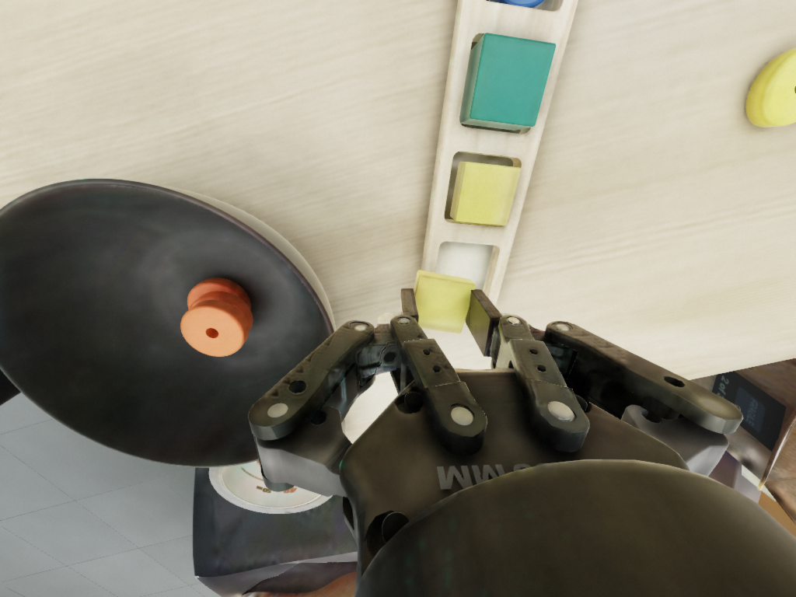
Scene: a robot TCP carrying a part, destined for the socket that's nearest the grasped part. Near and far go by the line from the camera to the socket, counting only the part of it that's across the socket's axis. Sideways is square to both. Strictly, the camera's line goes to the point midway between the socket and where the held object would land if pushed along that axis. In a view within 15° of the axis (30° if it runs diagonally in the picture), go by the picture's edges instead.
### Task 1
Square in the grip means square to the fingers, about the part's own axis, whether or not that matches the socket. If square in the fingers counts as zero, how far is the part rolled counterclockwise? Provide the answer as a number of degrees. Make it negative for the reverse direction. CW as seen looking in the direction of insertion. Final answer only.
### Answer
-9.9
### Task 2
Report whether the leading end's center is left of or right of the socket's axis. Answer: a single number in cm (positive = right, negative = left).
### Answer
-2.22
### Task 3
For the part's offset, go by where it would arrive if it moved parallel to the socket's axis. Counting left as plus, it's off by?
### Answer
22.2 mm
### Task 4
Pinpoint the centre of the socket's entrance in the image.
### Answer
(464, 272)
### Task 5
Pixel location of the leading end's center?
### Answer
(438, 298)
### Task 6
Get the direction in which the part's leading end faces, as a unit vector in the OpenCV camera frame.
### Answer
[-0.03, -0.40, 0.92]
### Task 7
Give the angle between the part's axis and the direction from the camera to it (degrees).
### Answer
25.6 deg
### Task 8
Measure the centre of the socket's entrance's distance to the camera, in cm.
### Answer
19.9 cm
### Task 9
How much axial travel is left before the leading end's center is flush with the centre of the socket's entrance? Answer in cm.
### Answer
2.14 cm
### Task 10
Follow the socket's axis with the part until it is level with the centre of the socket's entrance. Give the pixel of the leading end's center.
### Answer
(432, 284)
